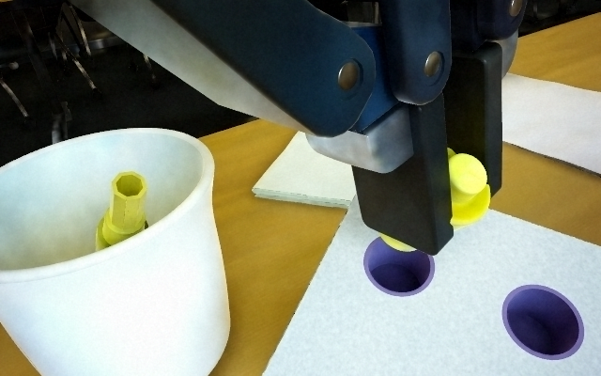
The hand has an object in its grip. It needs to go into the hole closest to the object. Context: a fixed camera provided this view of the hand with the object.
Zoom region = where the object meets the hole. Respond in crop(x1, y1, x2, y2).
crop(270, 90, 490, 310)
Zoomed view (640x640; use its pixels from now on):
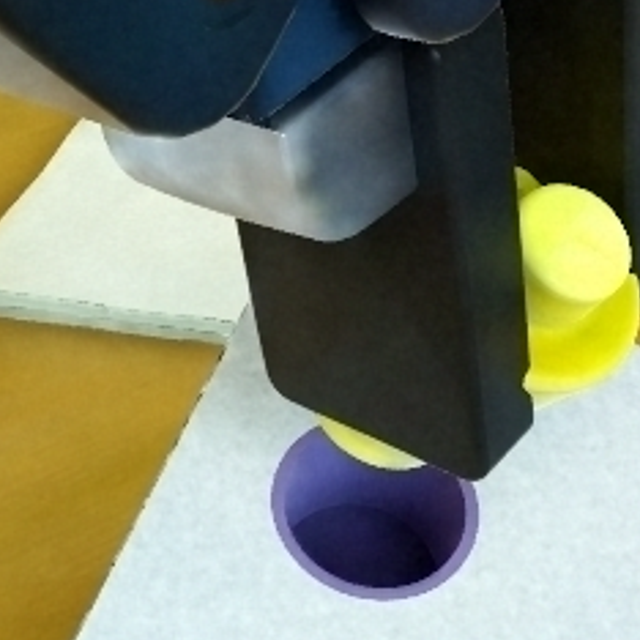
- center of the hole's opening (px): (374, 503)
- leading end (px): (383, 386)
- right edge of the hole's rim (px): (465, 526)
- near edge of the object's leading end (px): (363, 462)
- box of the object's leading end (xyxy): [303, 307, 462, 469]
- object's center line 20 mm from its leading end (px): (492, 302)
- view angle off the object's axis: 33 degrees
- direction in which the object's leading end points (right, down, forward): [-0.24, 0.40, 0.88]
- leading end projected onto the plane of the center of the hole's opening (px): (360, 494)
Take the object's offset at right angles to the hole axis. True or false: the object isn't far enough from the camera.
False
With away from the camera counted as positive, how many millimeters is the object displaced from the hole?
0.7 mm
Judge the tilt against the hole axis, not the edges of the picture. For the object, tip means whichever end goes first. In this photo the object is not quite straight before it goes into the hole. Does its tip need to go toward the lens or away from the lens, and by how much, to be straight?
Toward the lens, 5°
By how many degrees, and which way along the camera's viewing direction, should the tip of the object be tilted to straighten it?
5° toward the camera
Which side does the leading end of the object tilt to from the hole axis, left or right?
left
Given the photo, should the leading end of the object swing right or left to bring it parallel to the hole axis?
right
